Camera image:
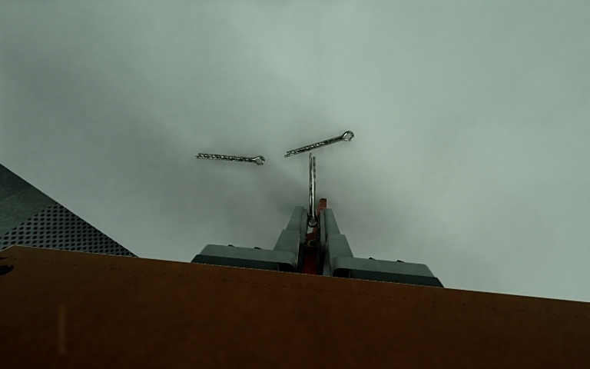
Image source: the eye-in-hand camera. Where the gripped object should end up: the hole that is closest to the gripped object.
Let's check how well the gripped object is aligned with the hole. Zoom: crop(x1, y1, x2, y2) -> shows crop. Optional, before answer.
crop(260, 160, 370, 270)
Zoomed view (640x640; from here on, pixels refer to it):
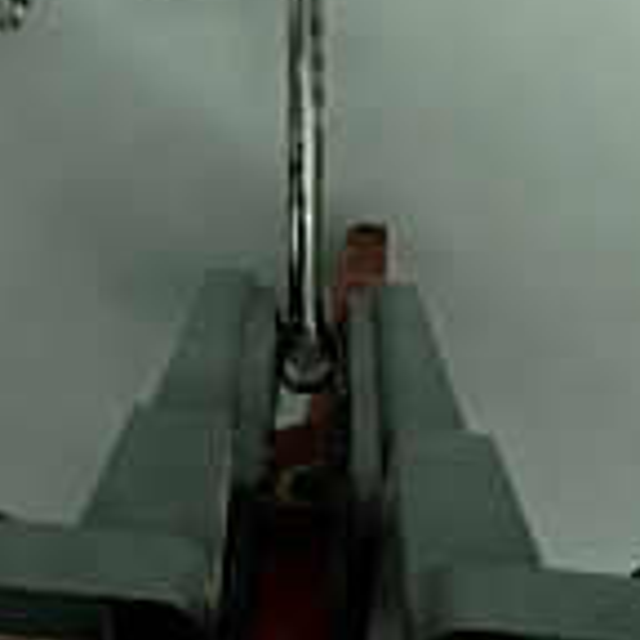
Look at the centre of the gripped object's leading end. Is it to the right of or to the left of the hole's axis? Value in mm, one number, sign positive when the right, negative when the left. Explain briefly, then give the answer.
Leading end at (306, 392), hole at (337, 480)
Gap along the axis ≈ 8.3 mm
Pushed straight in, it lands at (321, 472)
Its miss has a component of 14.9 px to the left
Scale that way ≈ 10.62 px/mm
Offset = 14.9 / 10.62 = 1.4 mm
Answer: -1.4
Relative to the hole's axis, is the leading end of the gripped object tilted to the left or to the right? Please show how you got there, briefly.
Leading end at (306, 392)
30 mm back along its center line: (306, 78)
If it were straight, that would be at (250, 83)
The difference has a component of 55.5 px to the right
At about 11.33 px/mm, that's 55.5 / 11.33 = 4.9 mm
Its rear end leans asin(4.9 / 30) = 9° that way, so its leading end points to the left
Answer: left
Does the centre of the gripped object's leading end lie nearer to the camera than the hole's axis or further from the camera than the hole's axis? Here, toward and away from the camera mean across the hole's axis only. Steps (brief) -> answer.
Leading end at (306, 392), hole at (337, 480)
Gap along the axis ≈ 8.3 mm
Pushed straight in, it lands at (321, 472)
Its miss has a component of 11.0 px further from the camera
Scale that way ≈ 5.1 px/mm
Offset = 11.0 / 5.1 = 2.2 mm
Answer: further
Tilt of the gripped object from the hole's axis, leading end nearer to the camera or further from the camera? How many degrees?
1° further
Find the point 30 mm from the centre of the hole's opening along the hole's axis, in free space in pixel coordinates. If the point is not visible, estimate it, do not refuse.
(283, 176)
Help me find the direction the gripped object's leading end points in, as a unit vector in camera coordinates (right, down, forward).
[0.02, 0.96, 0.27]
